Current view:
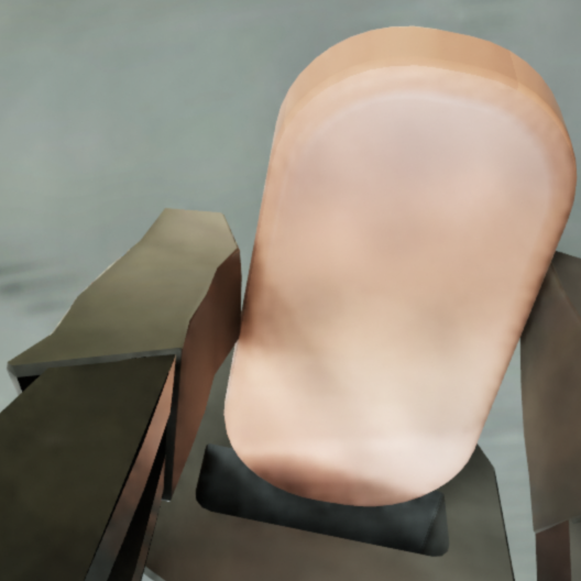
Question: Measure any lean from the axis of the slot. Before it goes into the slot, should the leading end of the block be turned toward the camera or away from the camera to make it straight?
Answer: toward
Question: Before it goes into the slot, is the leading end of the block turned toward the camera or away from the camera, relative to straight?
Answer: away
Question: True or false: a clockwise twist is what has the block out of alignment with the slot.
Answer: False
